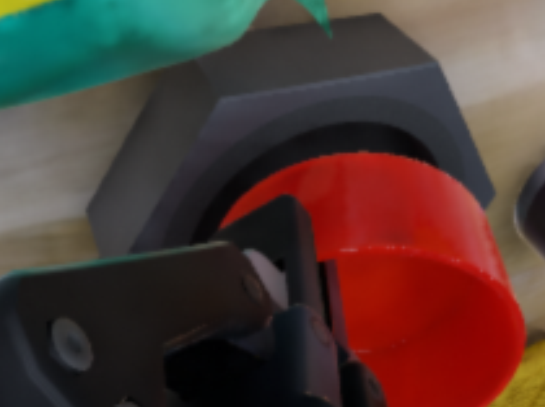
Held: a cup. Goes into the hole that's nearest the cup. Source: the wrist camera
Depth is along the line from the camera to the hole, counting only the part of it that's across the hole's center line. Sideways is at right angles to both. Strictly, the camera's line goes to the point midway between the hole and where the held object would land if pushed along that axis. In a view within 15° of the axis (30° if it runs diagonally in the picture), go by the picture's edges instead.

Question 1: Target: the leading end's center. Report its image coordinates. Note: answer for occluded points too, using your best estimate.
(352, 261)
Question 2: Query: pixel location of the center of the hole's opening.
(322, 241)
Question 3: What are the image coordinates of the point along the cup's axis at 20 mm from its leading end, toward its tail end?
(357, 317)
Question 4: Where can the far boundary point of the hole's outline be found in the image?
(370, 309)
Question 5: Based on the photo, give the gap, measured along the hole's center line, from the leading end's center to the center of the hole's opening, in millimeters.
19
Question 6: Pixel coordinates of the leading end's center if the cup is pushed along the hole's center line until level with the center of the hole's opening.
(321, 218)
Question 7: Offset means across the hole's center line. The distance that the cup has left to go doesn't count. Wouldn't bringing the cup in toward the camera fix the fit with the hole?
No
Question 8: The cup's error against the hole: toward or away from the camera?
Toward
